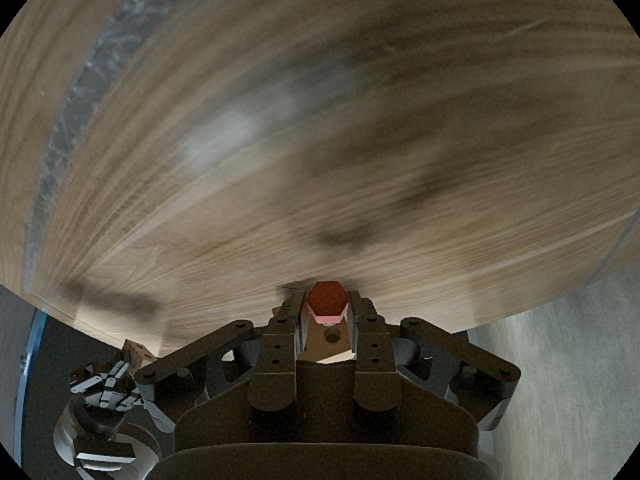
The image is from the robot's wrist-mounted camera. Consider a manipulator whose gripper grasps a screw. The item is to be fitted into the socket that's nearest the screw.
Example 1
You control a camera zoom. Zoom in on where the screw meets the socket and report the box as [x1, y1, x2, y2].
[280, 270, 380, 370]
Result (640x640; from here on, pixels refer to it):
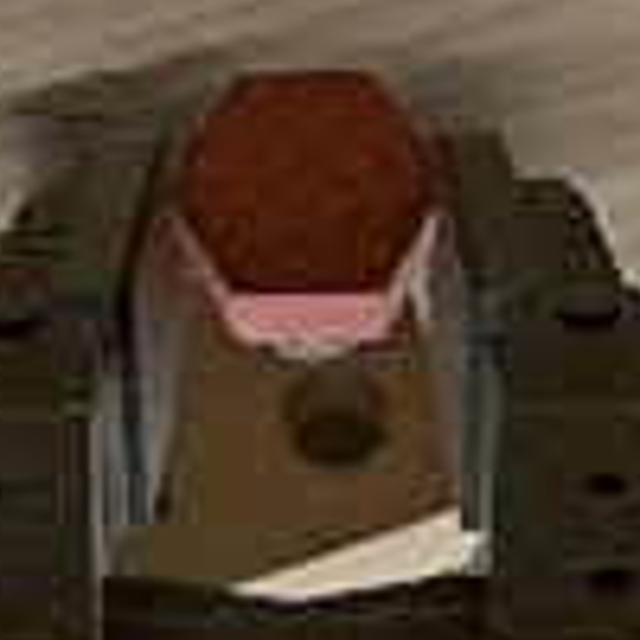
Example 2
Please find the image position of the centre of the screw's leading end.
[313, 308]
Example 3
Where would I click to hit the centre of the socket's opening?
[335, 417]
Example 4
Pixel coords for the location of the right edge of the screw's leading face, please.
[371, 307]
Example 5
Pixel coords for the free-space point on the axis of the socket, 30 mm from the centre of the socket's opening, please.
[336, 341]
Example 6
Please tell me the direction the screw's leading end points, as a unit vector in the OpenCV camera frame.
[0.05, 0.60, 0.80]
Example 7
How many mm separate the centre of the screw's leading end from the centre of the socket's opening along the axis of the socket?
Can't tell exactly at this size: about 12 to 33 mm. A closer look would help.
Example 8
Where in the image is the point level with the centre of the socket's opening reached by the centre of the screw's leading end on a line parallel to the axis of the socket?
[315, 389]
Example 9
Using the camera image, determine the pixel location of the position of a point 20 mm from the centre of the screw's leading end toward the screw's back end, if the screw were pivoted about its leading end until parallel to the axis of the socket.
[312, 239]
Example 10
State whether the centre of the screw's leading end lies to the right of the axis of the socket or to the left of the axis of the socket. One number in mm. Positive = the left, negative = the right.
2.4
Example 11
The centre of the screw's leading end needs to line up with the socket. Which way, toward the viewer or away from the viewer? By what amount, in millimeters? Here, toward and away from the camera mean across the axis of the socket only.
3.6 mm toward
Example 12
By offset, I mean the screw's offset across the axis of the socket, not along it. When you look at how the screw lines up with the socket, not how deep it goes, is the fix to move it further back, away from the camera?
No
